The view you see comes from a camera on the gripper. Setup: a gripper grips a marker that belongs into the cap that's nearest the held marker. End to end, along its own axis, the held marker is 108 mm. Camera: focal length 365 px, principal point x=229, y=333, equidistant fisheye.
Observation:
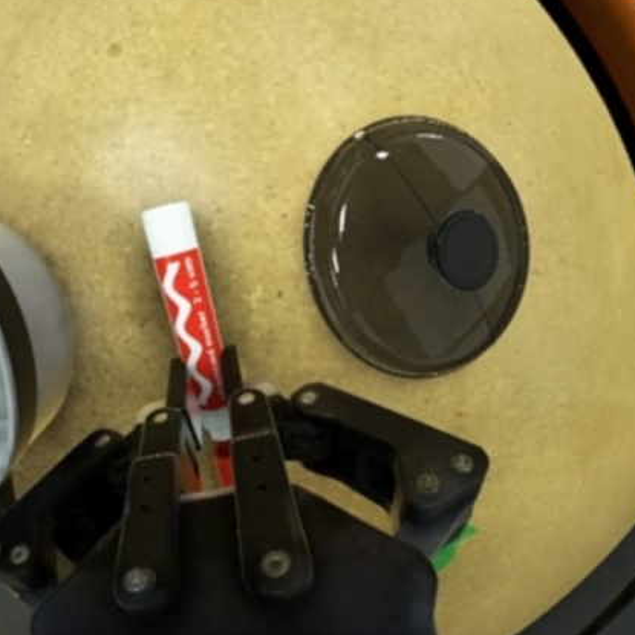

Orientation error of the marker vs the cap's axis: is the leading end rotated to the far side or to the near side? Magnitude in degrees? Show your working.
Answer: If it were straight, the marker would be seen about 59° from end-on
It's seen about 54° from end-on
Its tail end leans 59 - 54 = 5° to the near side, so its leading end points to the far side
=> far side, 5°

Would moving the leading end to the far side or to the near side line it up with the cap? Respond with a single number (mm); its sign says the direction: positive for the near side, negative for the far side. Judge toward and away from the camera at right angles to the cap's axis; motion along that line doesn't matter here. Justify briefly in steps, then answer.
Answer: Leading end at x=229, y=450, cap at x=230, y=448
Gap along the axis ≈ 0.5 mm
Pushed straight in, it lands at x=229, y=450
Its miss has a component of 1.8 px to the near side
Scale that way ≈ 1.11 px/mm
Offset = 1.8 / 1.11 = 1.6 mm
=> -1.6
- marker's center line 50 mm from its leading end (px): x=201, y=351
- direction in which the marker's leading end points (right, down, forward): [0.22, 0.92, 0.31]
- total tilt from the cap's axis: 4°
